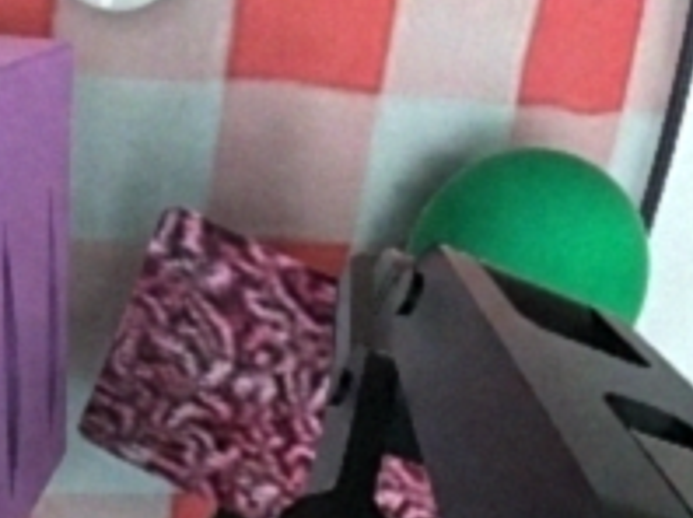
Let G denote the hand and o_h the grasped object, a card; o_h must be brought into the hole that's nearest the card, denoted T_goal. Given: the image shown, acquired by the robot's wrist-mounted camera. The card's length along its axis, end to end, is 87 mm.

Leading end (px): [119, 324]
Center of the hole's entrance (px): [52, 315]
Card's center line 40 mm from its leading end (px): [307, 415]
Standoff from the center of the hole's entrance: 13.4 mm
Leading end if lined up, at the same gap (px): [118, 326]
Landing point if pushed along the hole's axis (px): [53, 313]
